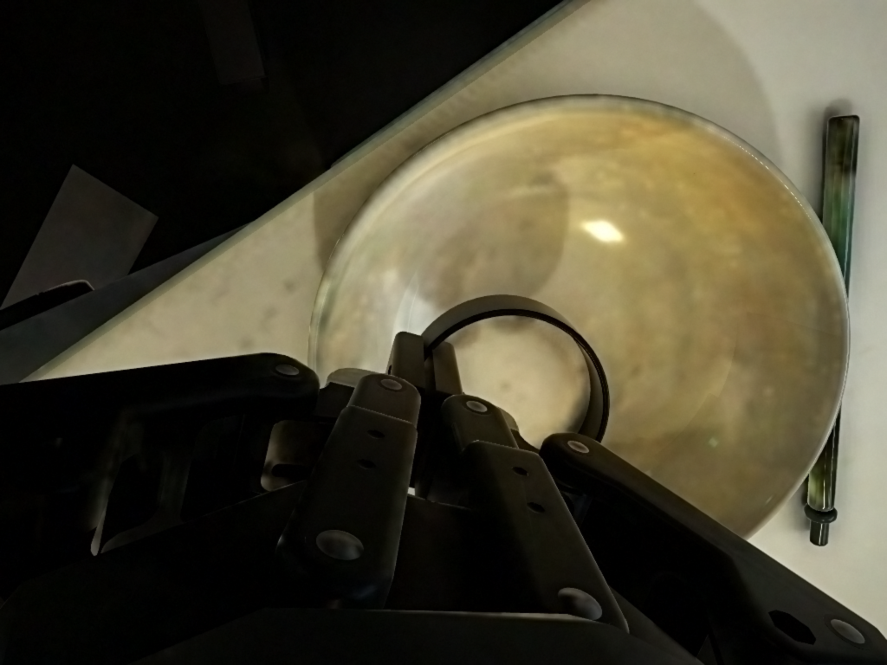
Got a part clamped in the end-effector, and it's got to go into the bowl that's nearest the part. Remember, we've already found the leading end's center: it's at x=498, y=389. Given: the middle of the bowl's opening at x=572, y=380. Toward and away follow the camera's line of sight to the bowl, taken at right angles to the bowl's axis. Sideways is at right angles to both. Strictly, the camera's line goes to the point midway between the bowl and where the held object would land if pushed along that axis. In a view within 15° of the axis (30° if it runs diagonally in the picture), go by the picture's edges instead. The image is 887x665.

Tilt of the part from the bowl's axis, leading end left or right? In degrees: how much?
3.9° left
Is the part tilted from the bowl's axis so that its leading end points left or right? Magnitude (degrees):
3.9° left
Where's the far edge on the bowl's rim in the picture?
x=646, y=581
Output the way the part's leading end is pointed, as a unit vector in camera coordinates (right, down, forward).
[-0.09, -0.29, 0.95]
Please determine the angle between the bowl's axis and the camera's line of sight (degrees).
24.5
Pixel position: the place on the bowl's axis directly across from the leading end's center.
x=573, y=383
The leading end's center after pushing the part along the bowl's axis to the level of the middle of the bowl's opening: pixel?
x=497, y=386
